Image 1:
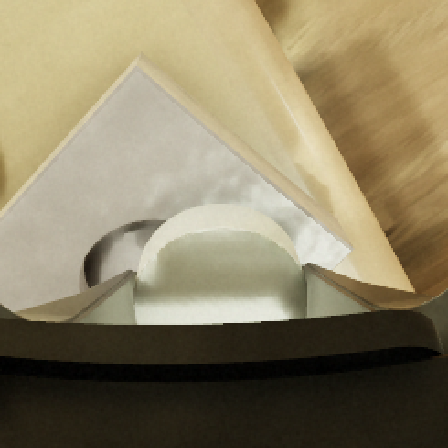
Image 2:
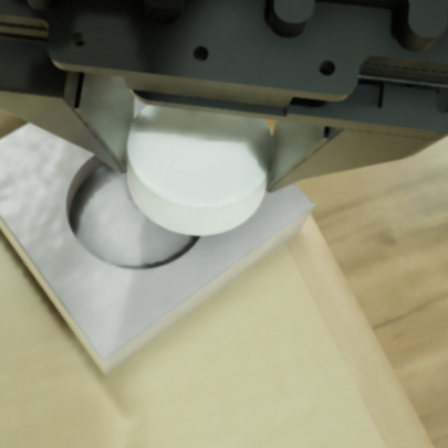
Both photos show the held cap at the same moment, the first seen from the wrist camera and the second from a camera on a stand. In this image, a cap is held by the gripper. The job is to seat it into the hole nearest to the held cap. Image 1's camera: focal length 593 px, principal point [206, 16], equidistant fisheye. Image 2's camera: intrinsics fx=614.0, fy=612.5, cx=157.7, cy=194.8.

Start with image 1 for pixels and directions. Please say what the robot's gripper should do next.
Tilt the cap's rear end 2 degrees right and 5 degrees to the far side, pivoting on its leading end. Shift the cap 17.3 mm left and 8.9 mm to the far side. Then push it straight in.
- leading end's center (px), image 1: [219, 277]
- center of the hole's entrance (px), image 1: [158, 289]
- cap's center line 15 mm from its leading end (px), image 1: [221, 303]
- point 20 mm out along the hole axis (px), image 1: [155, 329]
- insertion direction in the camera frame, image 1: [-0.04, -0.11, 0.99]
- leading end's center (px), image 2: [196, 175]
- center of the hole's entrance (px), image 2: [137, 202]
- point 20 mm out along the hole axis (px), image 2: [138, 171]
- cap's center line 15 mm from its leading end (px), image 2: [199, 147]
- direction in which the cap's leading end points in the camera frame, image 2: [-0.01, 0.54, 0.84]
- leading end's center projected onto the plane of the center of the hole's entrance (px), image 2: [194, 187]
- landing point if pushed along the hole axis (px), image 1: [217, 263]

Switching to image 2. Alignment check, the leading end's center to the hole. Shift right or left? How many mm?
left, 18.0 mm
